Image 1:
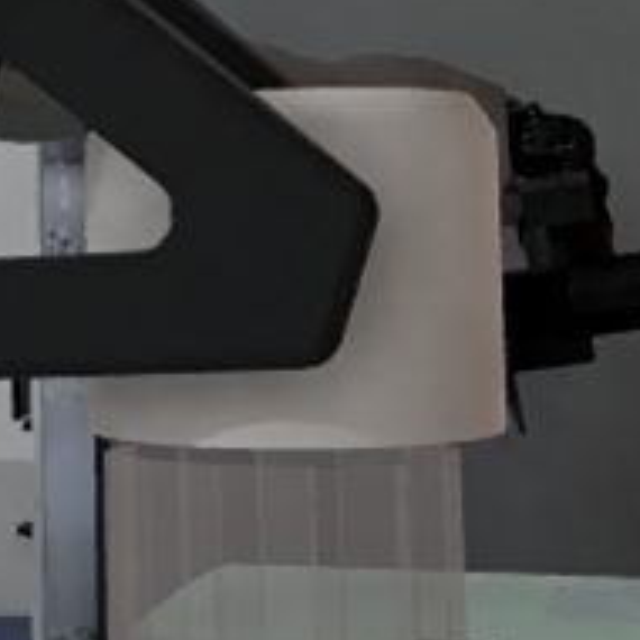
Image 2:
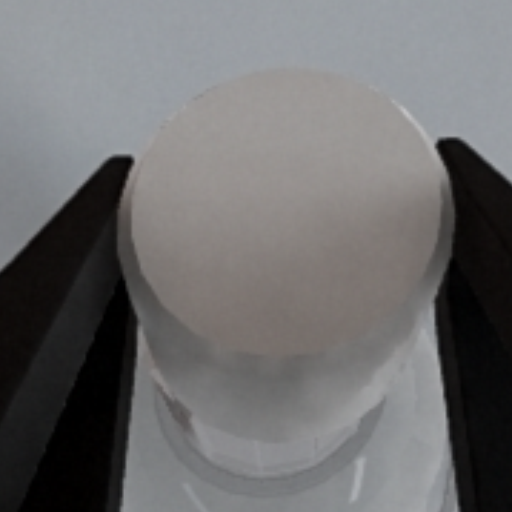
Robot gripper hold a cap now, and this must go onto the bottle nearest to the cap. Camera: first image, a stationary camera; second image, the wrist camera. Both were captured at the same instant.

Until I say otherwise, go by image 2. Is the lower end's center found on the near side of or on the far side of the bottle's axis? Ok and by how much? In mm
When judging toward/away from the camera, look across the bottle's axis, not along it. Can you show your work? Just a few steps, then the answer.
Image 2: lower end at x=284, y=302, bottle at x=263, y=322
Image 1: lower end at x=292, y=427, bottle at x=281, y=450
Let g be the gap along the axis, d the offset away from image 2's camera, and s the offset to the right in image 2
s ≈ 2.9 mm
In image 2 it looks 2.2 mm out along the axis: 0.33 g + 0.94 d - 0.03 s = 2.2
In image 1 it looks 2.1 mm out along the axis: 1.0 g - 0.02 d - 0.08 s = 2.1
Solving: g = 2.4 mm, d = 1.6 mm
=> Far side, 1.6 mm
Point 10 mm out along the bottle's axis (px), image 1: x=278, y=339
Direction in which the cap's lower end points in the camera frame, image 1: [0.02, 0.99, -0.12]
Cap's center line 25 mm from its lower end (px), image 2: x=285, y=221
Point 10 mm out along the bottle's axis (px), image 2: x=260, y=295
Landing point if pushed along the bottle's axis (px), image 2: x=284, y=308
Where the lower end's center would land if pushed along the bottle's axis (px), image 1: x=292, y=453

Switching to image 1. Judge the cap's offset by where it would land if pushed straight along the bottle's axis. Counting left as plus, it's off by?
-1.0 mm

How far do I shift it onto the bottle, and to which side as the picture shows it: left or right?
1.0 mm to the left
